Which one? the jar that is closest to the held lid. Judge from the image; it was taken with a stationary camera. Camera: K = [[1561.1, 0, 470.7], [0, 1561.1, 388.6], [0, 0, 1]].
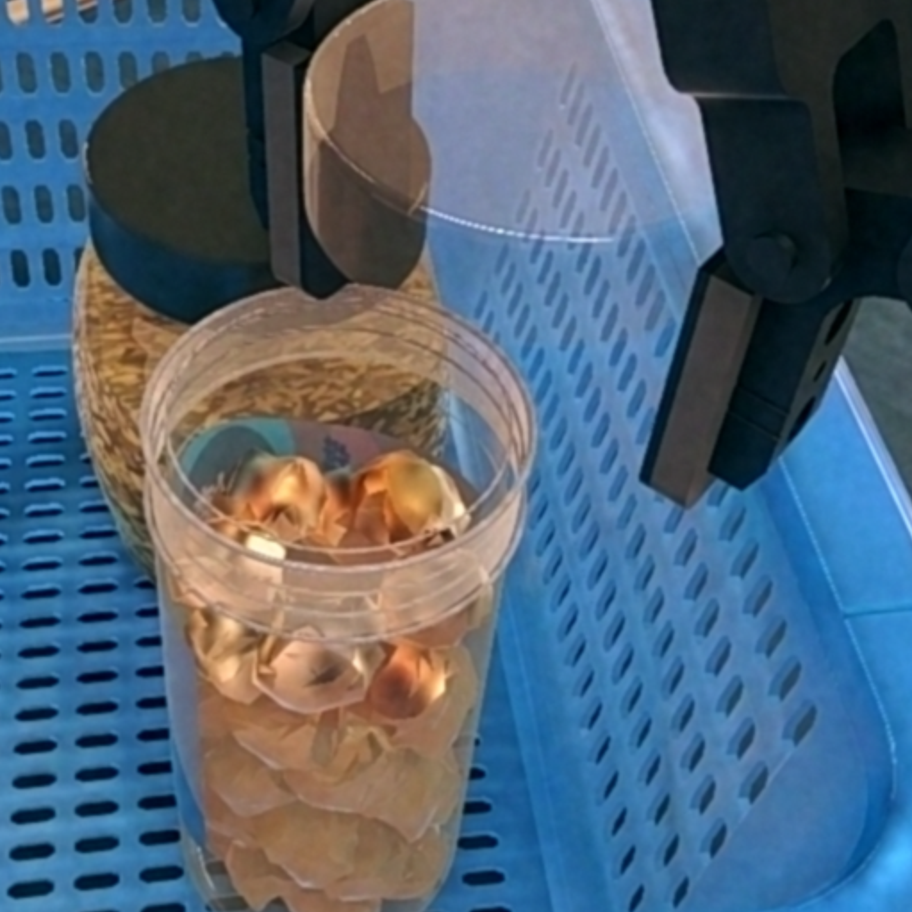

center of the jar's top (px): (341, 414)
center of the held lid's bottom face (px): (530, 193)
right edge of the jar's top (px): (538, 434)
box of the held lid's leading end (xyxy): [305, 68, 754, 347]
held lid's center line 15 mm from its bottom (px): (542, 89)
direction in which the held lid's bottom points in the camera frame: [-0.06, 0.71, 0.70]
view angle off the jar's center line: 43 degrees
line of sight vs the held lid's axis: 53 degrees
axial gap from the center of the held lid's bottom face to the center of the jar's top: 40.4 mm
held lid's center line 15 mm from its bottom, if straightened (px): (546, 90)
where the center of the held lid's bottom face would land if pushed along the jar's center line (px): (495, 420)
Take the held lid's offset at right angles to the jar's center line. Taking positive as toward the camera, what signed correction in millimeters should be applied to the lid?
+1.7 mm
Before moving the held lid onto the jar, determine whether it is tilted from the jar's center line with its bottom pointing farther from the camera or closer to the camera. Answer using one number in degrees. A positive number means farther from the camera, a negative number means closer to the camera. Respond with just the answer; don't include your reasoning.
-1
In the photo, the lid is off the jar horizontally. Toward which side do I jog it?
The left side
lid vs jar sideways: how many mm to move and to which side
21.5 mm, left
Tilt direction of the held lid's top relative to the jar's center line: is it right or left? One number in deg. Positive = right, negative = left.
-2
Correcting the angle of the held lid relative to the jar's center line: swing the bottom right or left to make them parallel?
left
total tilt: 2 degrees
